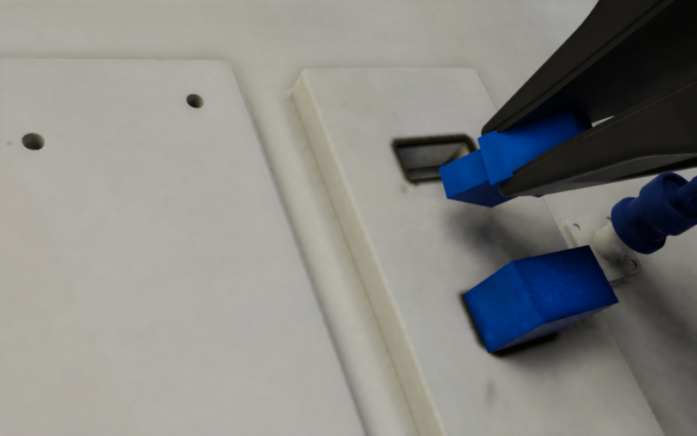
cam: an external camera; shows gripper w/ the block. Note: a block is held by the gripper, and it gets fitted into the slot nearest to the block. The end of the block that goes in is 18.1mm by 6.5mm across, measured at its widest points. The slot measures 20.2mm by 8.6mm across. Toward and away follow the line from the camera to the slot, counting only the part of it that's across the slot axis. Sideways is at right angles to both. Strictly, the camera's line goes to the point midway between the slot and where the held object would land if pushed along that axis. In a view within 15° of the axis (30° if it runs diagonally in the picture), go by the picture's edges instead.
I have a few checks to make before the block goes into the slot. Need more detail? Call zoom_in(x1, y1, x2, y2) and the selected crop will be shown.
zoom_in(340, 110, 600, 370)
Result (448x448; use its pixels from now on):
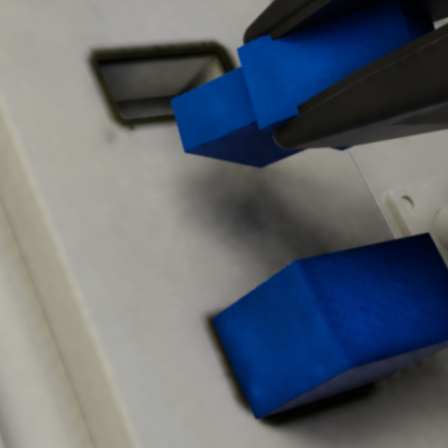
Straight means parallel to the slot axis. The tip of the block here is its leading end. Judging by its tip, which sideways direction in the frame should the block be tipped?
Right
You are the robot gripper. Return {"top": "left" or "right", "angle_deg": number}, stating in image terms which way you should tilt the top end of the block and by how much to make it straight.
{"top": "left", "angle_deg": 18}
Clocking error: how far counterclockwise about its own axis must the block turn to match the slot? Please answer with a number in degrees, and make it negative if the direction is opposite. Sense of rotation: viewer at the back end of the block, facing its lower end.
3
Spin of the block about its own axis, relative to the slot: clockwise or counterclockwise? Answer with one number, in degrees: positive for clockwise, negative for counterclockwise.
3
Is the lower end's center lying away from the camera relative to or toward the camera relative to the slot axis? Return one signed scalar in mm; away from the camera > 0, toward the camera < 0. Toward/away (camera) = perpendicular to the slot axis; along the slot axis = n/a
-9.9
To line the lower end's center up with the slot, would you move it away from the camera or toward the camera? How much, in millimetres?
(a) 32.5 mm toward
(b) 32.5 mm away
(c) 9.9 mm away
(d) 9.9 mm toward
c
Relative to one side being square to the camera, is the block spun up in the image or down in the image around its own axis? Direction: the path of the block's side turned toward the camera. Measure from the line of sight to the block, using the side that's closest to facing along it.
Up
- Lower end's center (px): (217, 135)
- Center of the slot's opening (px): (173, 83)
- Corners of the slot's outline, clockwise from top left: (96, 60), (219, 50), (246, 105), (122, 119)
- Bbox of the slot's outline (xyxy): [96, 50, 246, 119]
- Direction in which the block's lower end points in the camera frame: [-0.74, 0.35, 0.58]
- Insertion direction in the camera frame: [-0.40, 0.48, 0.78]
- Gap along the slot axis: 7.9 mm
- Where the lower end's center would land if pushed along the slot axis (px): (182, 169)
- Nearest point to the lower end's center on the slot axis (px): (206, 47)
